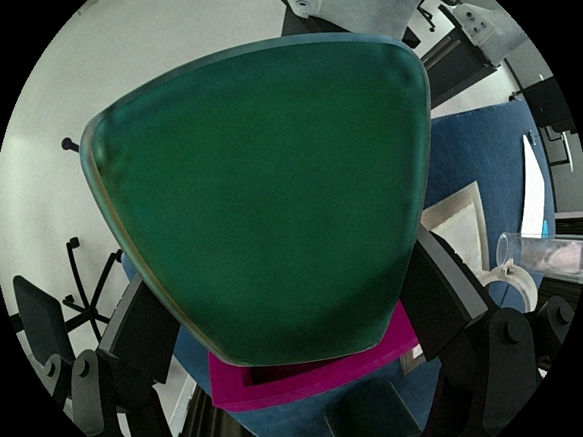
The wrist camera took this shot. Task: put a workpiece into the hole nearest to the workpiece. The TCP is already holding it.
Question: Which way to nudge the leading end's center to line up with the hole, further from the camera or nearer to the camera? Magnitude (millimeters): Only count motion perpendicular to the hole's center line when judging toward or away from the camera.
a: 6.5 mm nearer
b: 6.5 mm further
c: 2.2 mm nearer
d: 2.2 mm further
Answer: d

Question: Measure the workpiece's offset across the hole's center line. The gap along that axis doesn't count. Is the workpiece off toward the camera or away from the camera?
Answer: toward the camera

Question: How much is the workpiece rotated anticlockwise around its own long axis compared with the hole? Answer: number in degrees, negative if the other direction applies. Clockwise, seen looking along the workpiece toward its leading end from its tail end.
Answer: -12.0

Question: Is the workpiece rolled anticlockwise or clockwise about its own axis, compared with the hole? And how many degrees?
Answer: clockwise, 12.0°
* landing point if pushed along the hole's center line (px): [304, 358]

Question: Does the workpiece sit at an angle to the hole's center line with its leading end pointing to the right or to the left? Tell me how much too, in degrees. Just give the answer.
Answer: right, 0.6°

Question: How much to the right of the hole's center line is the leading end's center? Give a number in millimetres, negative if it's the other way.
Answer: 0.1

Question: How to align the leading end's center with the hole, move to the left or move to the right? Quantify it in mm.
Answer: left, 0.1 mm
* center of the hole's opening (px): [303, 355]
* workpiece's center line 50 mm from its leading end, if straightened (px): [281, 284]
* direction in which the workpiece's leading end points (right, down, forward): [0.16, 0.84, 0.52]
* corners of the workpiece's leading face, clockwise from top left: [238, 333], [360, 316], [370, 350], [235, 367]
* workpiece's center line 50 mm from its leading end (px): [278, 282]
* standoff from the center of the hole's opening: 21.1 mm
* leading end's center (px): [300, 345]
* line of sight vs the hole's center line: 20.3°
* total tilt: 1.0°
